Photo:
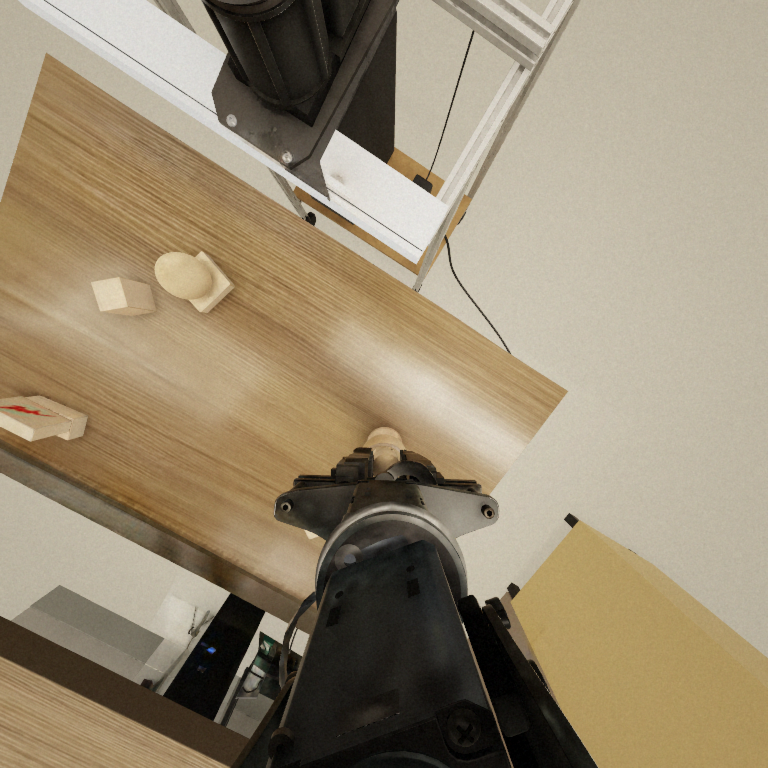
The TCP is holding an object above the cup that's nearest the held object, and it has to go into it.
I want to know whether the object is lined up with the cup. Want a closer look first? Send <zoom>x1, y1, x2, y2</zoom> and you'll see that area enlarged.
<zoom>300, 370, 480, 550</zoom>
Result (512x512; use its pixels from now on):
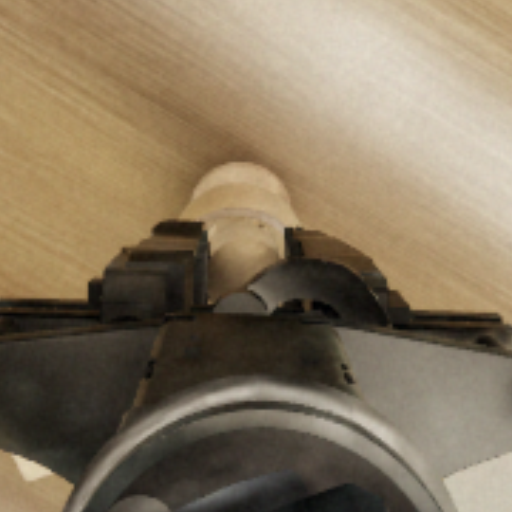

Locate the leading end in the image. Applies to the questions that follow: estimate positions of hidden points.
[241, 261]

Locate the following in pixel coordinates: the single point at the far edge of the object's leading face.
[239, 303]

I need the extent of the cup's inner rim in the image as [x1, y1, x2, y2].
[173, 215, 301, 334]

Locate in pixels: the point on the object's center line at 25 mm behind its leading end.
[243, 269]

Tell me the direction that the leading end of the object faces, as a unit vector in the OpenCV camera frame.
[-0.02, 0.24, 0.97]

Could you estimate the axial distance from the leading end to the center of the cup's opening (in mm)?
7.0

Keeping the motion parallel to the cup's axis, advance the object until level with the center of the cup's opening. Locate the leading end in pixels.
[241, 251]

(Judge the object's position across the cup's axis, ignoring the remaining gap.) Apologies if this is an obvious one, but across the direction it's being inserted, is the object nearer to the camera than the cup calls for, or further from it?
nearer

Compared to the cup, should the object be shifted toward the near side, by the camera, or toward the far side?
Toward the far side, 8.8 mm.

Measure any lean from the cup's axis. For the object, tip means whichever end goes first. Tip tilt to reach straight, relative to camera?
23° toward the camera.

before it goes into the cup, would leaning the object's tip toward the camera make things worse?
no
